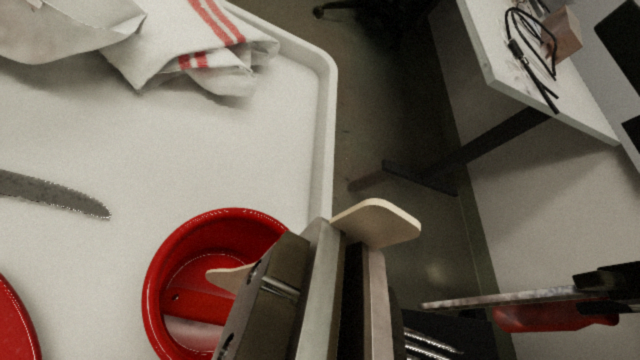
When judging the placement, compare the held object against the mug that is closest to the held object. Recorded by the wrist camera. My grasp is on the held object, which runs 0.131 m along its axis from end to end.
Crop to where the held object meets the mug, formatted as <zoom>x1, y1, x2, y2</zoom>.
<zoom>30, 60, 330, 360</zoom>
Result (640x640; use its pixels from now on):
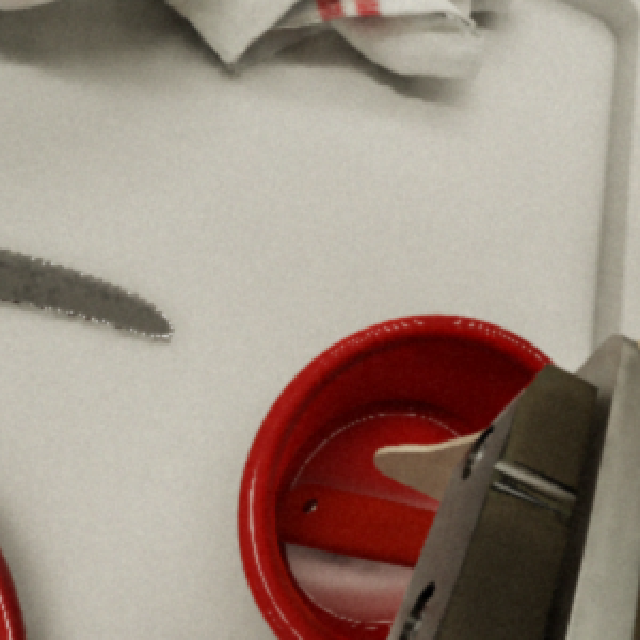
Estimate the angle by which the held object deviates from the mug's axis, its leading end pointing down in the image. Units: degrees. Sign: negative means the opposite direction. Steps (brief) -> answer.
Leading end at (423, 490)
20 mm back along its center line: (443, 480)
If it were straight, that would be at (443, 478)
The difference has a component of 2.6 px down in the image
At about 4.77 px/mm, that's 2.6 / 4.77 = 0.5 mm
Its rear end leans asin(0.5 / 20) = 1° that way, so its leading end points up in the image
Final answer: -1
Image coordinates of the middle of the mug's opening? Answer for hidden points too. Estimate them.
(444, 482)
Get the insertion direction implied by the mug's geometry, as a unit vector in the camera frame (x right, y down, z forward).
[-0.47, 0.43, 0.77]
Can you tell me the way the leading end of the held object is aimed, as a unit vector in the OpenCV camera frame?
[-0.48, 0.40, 0.78]
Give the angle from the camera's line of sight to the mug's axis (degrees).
15°
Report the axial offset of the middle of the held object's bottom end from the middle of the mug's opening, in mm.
3.4 mm
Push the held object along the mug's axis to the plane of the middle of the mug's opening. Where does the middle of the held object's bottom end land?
(420, 492)
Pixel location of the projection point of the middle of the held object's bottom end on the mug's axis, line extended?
(447, 480)
